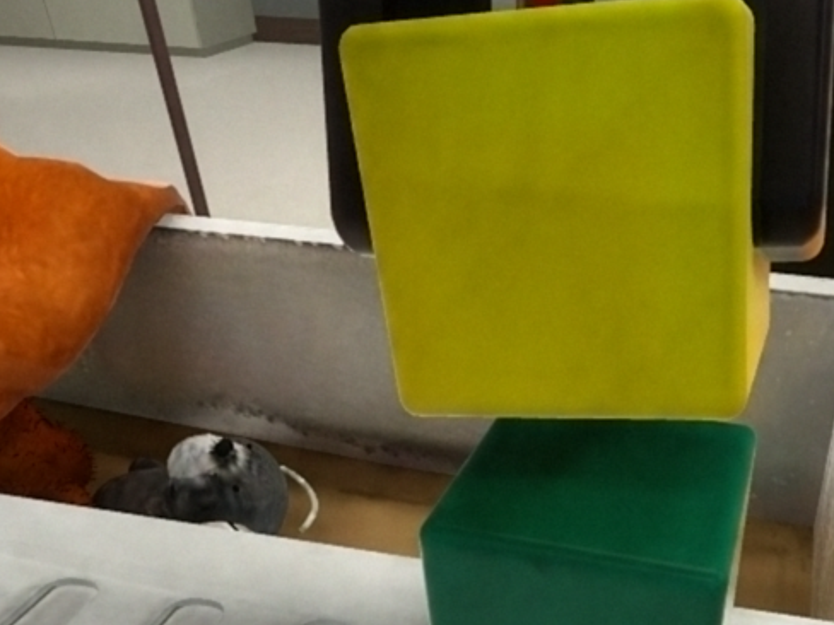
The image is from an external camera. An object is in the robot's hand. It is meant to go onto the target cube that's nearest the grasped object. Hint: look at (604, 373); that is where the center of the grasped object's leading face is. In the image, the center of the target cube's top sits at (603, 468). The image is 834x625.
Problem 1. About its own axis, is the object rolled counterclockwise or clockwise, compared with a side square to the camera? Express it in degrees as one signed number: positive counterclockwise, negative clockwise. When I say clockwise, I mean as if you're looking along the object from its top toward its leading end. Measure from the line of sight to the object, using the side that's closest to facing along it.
-14
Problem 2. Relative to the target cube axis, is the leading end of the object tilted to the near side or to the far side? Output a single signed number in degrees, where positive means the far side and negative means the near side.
-12
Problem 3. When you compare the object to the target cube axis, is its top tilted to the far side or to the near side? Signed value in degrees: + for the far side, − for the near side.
12
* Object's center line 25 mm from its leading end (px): (586, 80)
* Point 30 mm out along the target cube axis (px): (611, 162)
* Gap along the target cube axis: 11 mm
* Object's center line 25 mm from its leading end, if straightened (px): (612, 85)
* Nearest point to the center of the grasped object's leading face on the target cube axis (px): (606, 373)
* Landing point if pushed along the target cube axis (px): (602, 468)
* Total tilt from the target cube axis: 13°
